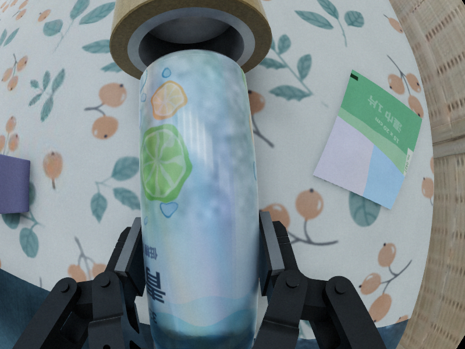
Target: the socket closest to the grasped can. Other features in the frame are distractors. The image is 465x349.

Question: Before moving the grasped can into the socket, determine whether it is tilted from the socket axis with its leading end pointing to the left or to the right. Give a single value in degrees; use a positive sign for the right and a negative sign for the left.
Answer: 1
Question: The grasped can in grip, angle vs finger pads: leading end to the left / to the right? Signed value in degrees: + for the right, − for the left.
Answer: 0
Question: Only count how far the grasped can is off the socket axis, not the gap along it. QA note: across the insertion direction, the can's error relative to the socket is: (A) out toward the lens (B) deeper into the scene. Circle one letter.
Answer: B
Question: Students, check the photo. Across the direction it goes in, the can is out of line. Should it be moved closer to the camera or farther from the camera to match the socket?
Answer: Closer
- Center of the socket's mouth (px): [191, 52]
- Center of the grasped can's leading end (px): [192, 75]
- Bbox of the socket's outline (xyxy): [138, 16, 244, 77]
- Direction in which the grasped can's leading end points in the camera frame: [-0.04, -0.99, 0.10]
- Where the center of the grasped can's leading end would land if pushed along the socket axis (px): [190, 57]
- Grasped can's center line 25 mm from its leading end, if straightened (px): [195, 118]
